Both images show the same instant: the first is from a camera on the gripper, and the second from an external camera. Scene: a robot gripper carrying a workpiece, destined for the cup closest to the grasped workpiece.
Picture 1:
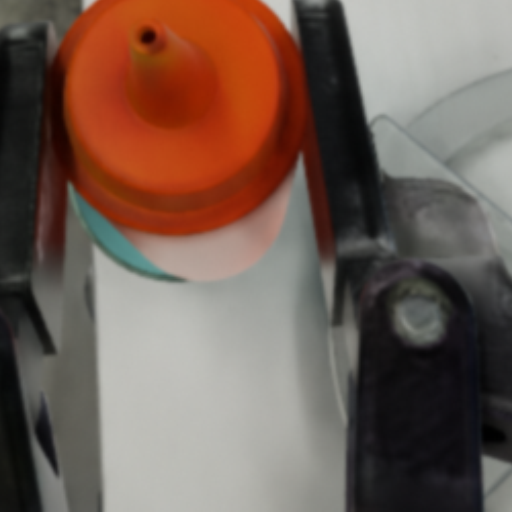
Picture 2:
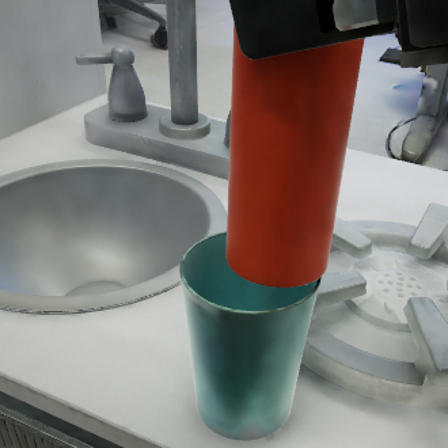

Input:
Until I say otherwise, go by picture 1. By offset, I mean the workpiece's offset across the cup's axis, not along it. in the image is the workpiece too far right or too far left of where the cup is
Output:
too far right

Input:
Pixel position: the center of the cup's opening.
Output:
(177, 159)

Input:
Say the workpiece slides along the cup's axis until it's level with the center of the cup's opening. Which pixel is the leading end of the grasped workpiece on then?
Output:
(204, 192)

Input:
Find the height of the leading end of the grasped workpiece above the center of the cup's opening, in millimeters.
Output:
2.0

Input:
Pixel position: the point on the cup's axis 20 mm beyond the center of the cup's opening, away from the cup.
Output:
(164, 143)

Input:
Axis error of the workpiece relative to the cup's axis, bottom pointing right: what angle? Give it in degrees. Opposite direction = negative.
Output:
-4

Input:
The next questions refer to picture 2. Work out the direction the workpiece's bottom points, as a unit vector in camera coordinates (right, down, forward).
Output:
[-0.07, 0.84, 0.53]

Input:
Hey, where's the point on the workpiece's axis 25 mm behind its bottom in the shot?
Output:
(283, 191)

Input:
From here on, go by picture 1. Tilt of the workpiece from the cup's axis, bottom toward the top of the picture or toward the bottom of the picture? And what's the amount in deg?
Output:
1° down

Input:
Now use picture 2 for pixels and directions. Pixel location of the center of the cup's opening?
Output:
(251, 266)

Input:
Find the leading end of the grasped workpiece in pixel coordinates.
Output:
(276, 260)

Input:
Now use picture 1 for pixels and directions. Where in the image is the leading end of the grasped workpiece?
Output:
(203, 191)

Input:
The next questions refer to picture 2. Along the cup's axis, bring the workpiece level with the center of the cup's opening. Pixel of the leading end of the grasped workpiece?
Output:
(276, 265)

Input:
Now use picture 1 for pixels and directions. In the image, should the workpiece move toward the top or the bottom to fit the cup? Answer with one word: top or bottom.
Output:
top

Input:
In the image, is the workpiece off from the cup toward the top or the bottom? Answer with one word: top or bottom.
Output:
bottom

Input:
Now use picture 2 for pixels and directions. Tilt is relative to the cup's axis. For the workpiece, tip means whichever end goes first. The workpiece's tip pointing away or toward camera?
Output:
toward

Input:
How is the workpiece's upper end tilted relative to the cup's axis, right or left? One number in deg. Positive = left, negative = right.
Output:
0
